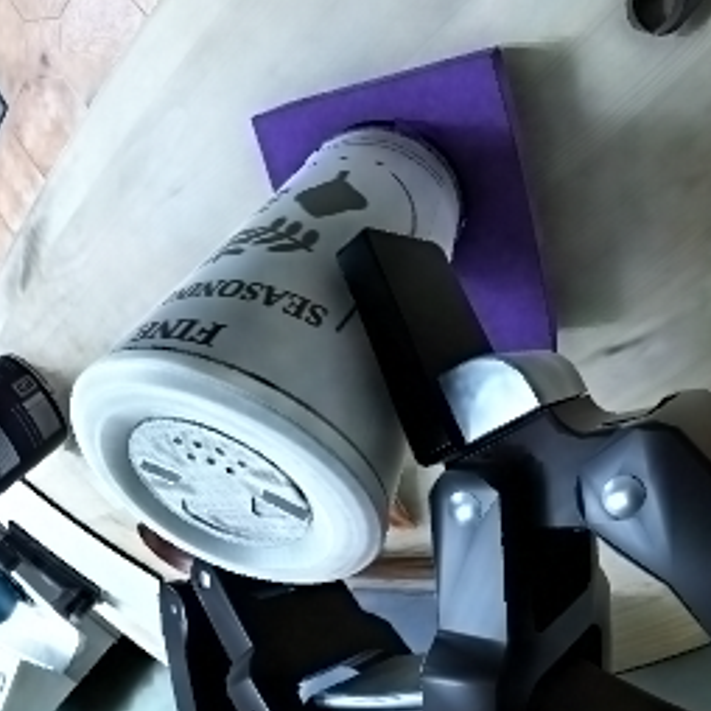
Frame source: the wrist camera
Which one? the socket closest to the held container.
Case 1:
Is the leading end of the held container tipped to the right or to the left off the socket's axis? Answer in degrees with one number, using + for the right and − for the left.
-4

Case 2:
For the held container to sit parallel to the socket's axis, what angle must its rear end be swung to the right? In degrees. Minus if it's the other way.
-4

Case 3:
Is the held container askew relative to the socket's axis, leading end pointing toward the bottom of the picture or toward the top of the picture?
Up

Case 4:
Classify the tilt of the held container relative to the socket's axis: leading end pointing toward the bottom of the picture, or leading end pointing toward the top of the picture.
Up

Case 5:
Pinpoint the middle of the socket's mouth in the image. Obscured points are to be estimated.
[384, 201]

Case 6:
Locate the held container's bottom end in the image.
[378, 206]

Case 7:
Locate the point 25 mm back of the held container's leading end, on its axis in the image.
[358, 242]

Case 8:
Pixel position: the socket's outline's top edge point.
[386, 120]

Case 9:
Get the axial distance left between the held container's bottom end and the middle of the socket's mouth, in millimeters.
6 mm

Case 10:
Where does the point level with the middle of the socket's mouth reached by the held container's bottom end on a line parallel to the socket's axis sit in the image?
[383, 199]
